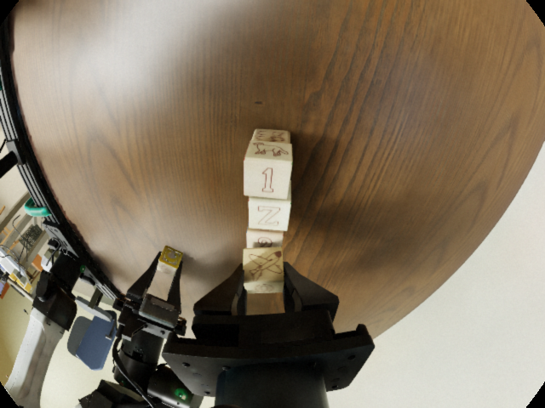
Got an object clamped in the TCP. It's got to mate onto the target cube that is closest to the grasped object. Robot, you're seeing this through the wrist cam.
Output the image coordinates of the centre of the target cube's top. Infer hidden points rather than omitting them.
(264, 245)

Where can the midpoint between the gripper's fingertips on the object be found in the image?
(263, 267)

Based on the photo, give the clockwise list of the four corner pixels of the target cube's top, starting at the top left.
(246, 232), (283, 236), (280, 257), (246, 254)

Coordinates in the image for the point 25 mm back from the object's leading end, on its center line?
(264, 282)

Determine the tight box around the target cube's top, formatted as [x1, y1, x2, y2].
[246, 232, 283, 257]

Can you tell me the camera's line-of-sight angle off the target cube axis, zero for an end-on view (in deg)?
51 degrees

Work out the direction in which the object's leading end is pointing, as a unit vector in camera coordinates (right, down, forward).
[-0.04, -0.77, 0.64]

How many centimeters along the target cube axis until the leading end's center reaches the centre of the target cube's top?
0.52 cm

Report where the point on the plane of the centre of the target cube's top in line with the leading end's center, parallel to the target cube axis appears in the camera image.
(263, 250)

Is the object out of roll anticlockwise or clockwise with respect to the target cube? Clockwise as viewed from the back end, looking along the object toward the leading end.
Anticlockwise

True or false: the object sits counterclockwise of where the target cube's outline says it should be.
True.

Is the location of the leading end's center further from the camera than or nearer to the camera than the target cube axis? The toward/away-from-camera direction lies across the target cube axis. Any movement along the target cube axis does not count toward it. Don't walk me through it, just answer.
Further

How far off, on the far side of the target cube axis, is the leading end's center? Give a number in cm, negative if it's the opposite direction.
0.62

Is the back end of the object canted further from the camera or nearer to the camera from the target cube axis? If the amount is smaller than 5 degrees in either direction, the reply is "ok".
Further

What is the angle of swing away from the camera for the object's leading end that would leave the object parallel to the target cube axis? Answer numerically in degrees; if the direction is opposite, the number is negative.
10

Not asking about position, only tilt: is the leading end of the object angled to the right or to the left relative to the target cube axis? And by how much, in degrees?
Left, 7 degrees

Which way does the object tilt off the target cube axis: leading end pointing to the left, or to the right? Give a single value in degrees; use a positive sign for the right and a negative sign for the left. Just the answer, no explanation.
-7

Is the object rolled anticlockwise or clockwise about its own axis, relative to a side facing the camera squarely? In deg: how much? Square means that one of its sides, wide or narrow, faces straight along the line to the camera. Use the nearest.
Anticlockwise, 2 degrees
